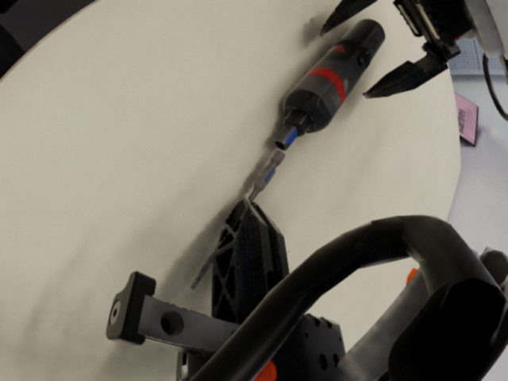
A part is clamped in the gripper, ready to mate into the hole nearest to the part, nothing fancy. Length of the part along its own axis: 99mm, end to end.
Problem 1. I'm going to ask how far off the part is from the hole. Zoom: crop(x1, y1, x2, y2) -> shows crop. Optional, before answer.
crop(210, 110, 310, 210)
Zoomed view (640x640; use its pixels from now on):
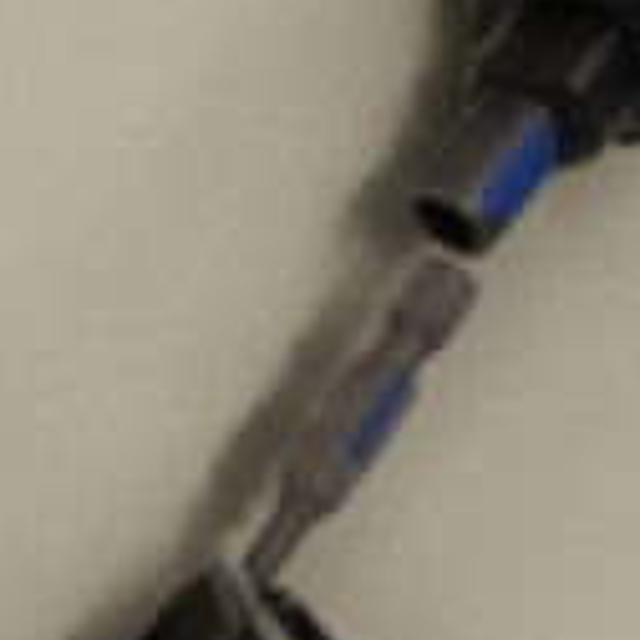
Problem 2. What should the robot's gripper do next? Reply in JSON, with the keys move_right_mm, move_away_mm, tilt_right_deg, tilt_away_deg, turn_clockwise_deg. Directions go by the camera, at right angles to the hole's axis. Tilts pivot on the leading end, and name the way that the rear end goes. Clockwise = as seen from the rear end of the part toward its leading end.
{"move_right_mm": -3.5, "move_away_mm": 0.7, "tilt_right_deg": -4, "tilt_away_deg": -6, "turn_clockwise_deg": 0}
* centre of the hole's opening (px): (444, 224)
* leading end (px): (454, 271)
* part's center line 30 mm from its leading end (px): (284, 529)
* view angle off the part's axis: 71°
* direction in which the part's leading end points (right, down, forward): [0.54, -0.83, 0.14]
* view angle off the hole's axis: 64°
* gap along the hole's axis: 3.7 mm
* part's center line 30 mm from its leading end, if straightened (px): (269, 511)
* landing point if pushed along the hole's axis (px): (475, 244)
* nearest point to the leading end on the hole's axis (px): (423, 251)
